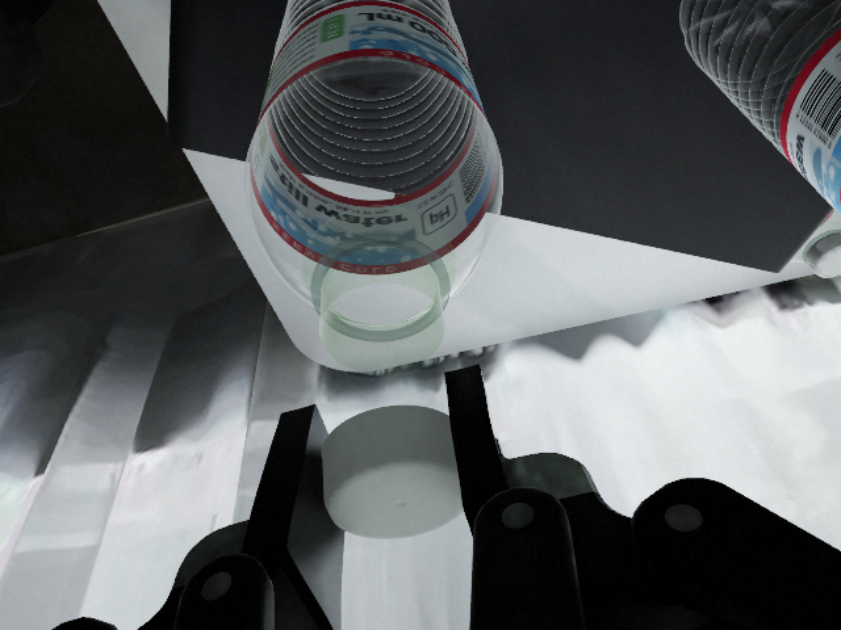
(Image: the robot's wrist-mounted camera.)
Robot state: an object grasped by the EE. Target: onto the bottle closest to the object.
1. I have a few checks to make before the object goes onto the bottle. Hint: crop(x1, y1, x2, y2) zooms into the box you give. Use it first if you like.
crop(160, 200, 590, 630)
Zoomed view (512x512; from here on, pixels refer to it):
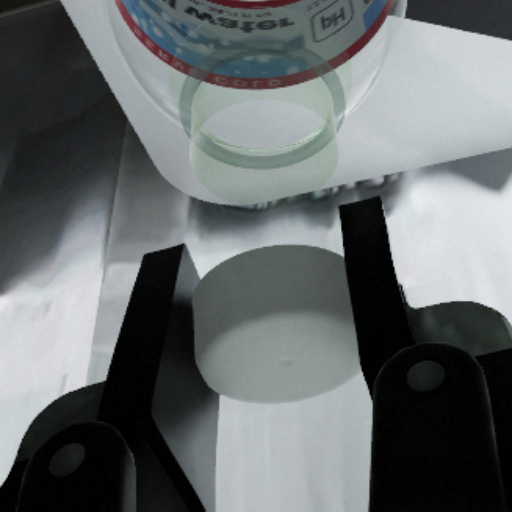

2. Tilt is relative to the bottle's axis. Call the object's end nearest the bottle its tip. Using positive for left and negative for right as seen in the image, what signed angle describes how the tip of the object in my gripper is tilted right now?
3°

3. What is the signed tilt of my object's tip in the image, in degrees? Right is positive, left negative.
-3°

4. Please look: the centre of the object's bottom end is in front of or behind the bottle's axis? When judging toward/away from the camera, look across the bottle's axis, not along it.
Behind

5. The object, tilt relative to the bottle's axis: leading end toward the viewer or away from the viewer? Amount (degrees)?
0 deg
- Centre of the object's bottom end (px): [279, 299]
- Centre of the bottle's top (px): [263, 112]
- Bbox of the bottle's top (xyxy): [178, 44, 345, 170]
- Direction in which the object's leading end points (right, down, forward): [-0.13, -0.68, 0.73]
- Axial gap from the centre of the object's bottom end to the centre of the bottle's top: 26.8 mm
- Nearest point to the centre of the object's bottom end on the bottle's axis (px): [268, 233]
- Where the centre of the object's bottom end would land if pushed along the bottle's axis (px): [273, 179]
